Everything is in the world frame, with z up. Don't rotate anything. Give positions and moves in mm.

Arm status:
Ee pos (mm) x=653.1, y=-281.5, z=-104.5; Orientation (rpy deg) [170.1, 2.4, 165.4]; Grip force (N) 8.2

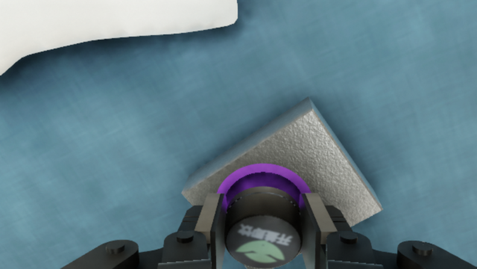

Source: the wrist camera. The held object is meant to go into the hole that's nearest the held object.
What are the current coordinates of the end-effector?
x=653.1, y=-281.5, z=-104.5

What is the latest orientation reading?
[170.1, 2.4, 165.4]

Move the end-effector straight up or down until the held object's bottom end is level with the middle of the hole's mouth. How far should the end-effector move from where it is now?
x=0.0, y=0.0, z=-5.1
